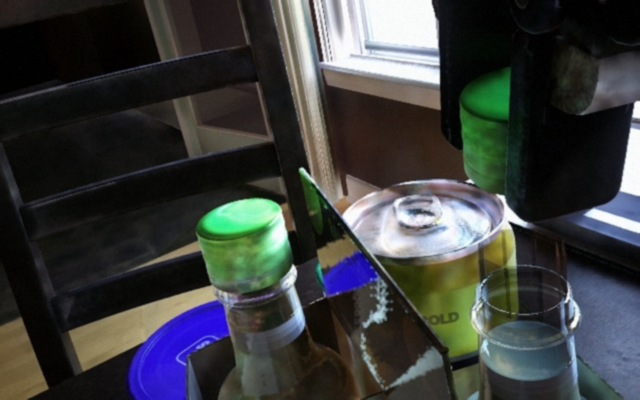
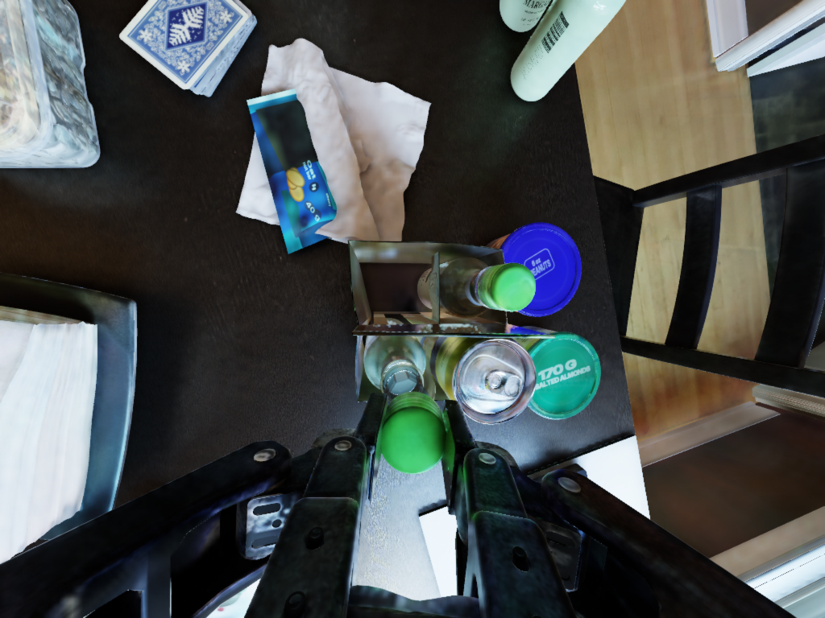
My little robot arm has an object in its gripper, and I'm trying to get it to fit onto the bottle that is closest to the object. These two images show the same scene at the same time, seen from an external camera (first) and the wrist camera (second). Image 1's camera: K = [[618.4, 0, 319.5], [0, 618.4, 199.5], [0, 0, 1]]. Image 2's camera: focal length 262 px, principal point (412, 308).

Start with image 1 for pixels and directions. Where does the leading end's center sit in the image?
(524, 163)
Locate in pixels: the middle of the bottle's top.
(520, 248)
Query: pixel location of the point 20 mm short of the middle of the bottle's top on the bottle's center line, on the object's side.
(516, 170)
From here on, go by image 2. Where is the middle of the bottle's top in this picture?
(406, 396)
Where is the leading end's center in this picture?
(413, 420)
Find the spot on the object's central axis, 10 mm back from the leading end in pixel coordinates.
(413, 431)
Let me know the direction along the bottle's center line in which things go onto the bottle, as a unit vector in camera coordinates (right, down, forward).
[-0.15, -0.07, 0.99]
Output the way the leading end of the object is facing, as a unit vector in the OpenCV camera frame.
[0.00, 0.00, 1.00]
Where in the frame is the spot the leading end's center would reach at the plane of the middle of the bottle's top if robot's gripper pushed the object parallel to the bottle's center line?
(406, 400)
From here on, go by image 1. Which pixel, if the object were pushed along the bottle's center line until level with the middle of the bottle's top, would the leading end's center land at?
(528, 245)
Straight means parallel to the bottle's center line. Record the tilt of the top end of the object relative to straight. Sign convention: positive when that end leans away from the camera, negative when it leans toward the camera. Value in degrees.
-9.6°
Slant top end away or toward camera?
away
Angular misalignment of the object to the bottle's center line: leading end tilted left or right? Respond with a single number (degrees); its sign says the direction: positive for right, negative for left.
-1.1
